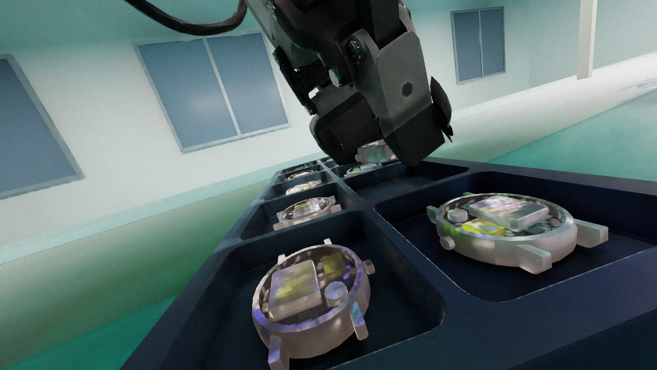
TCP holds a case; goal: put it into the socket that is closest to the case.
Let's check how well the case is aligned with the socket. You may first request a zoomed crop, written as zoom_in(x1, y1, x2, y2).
zoom_in(300, 50, 620, 370)
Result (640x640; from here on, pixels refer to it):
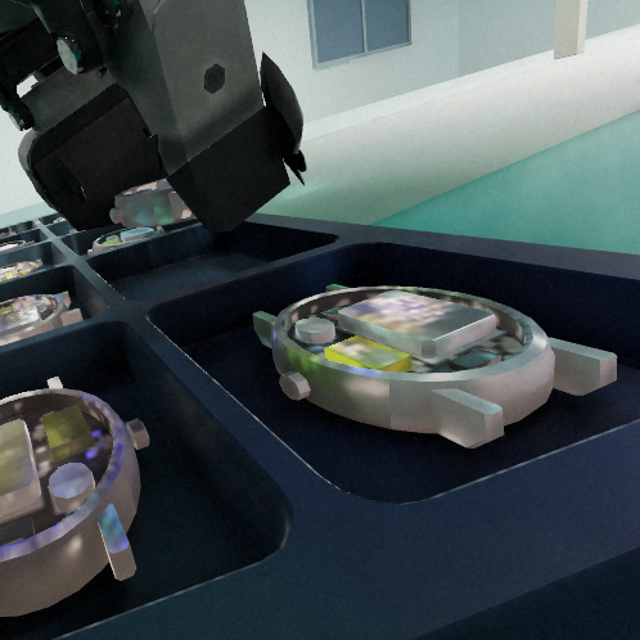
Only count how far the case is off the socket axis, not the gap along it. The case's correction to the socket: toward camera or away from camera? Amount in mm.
Away from camera, 13.7 mm.
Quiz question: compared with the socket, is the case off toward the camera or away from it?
Toward it
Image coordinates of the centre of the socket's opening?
(188, 251)
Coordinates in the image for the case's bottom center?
(181, 212)
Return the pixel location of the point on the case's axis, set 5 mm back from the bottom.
(178, 196)
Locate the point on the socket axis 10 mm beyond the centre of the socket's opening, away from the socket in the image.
(183, 222)
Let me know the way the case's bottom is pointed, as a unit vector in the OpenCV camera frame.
[0.26, 0.94, 0.22]
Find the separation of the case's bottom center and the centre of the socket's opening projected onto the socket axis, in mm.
16.0 mm
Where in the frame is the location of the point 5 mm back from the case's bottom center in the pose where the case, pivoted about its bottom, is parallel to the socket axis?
(178, 196)
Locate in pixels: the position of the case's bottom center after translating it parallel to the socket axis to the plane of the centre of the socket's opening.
(190, 262)
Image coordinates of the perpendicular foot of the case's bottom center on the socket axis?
(180, 205)
